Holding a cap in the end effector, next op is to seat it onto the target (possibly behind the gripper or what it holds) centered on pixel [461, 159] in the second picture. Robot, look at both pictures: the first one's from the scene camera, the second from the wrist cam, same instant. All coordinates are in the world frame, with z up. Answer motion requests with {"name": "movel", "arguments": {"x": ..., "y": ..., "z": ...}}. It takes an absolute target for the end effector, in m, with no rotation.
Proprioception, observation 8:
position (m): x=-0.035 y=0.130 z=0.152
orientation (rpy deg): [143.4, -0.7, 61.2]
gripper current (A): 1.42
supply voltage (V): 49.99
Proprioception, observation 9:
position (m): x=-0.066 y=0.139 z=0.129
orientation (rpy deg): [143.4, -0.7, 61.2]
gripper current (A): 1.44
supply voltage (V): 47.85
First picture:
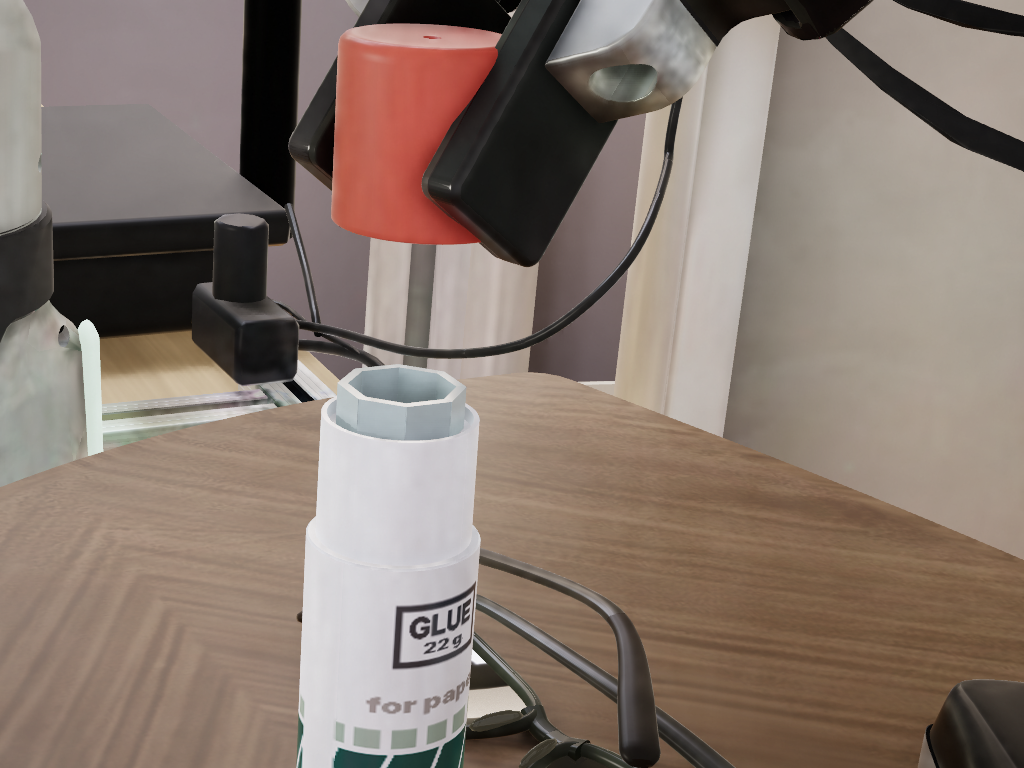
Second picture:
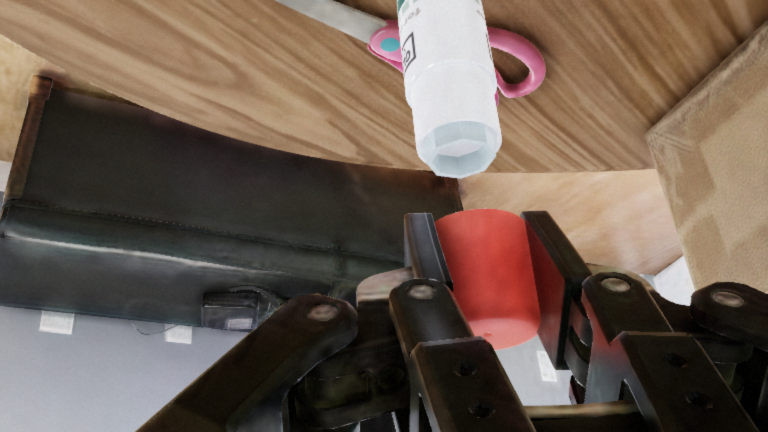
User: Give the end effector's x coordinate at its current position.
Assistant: -0.066
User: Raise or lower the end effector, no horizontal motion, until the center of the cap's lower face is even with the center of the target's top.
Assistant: {"name": "movel", "arguments": {"x": -0.066, "y": 0.139, "z": 0.105}}
